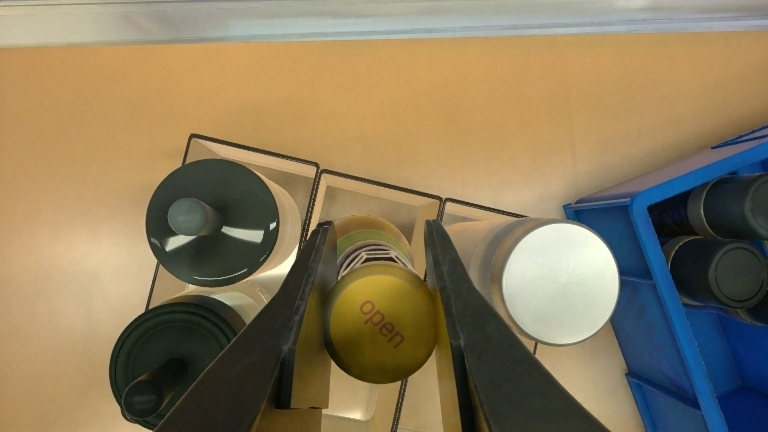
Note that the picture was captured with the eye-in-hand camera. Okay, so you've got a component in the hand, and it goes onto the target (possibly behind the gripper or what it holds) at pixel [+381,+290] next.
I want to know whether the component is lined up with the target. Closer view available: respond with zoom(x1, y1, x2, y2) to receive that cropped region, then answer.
zoom(310, 230, 490, 410)
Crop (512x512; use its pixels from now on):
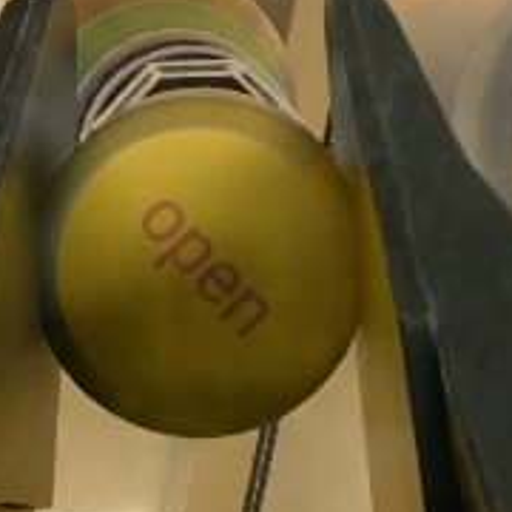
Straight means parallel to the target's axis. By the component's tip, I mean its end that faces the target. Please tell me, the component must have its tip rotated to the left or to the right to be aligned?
To the left.
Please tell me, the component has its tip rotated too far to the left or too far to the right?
Too far to the right.
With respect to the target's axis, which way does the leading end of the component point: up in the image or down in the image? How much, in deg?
Up, 0.9 deg
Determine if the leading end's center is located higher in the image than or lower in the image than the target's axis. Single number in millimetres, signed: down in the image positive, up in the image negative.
5.6
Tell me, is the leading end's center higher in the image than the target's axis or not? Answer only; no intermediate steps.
No
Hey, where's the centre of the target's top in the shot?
[202, 171]
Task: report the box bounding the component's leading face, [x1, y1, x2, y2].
[45, 86, 358, 401]
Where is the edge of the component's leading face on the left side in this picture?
[45, 243]
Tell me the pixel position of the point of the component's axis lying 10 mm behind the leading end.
[199, 264]
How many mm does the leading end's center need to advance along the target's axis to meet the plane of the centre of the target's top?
Unclear from nearly end-on: about 6 to 22 mm. A look from the side would settle it.
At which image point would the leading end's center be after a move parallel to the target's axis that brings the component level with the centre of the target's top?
[188, 220]
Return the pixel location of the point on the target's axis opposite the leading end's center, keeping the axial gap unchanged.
[217, 189]
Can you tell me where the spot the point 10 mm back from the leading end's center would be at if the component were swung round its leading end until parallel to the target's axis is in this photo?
[212, 262]
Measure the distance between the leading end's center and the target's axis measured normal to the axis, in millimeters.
5.9 mm
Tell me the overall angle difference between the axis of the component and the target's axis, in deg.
7.4 deg
